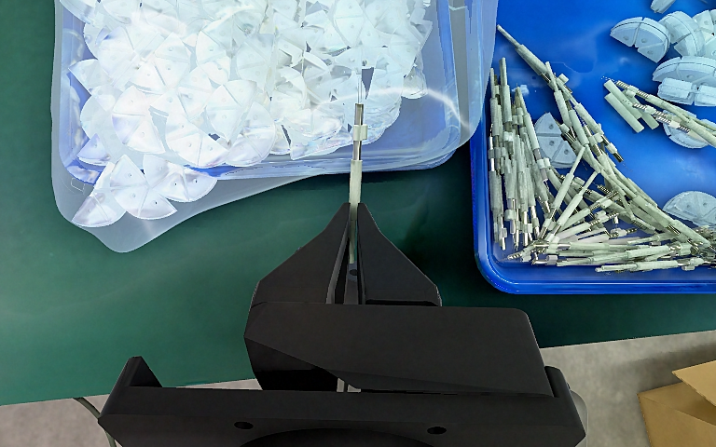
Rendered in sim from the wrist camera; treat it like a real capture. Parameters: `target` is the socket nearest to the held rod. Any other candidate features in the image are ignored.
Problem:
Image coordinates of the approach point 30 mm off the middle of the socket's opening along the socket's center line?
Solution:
[362, 214]
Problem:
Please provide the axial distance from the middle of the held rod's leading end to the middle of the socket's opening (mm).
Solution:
6.5 mm
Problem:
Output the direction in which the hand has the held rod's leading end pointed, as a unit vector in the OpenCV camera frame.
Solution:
[-0.05, 0.94, 0.35]
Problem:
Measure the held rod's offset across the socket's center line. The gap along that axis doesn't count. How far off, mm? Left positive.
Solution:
2.2 mm
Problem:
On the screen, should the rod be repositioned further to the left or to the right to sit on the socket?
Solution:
It should be repositioned further to the right.
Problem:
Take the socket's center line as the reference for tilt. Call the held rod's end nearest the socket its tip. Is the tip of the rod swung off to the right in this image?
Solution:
Yes.
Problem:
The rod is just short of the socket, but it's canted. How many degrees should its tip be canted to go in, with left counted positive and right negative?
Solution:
+4°
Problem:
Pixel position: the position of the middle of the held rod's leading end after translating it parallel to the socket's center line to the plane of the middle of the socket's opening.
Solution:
[349, 274]
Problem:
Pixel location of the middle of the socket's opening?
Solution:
[354, 272]
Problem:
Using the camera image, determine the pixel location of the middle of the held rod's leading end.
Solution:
[351, 262]
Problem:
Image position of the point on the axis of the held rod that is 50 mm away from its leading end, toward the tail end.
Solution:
[356, 153]
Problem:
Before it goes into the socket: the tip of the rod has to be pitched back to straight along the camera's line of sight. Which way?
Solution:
Away from the lens
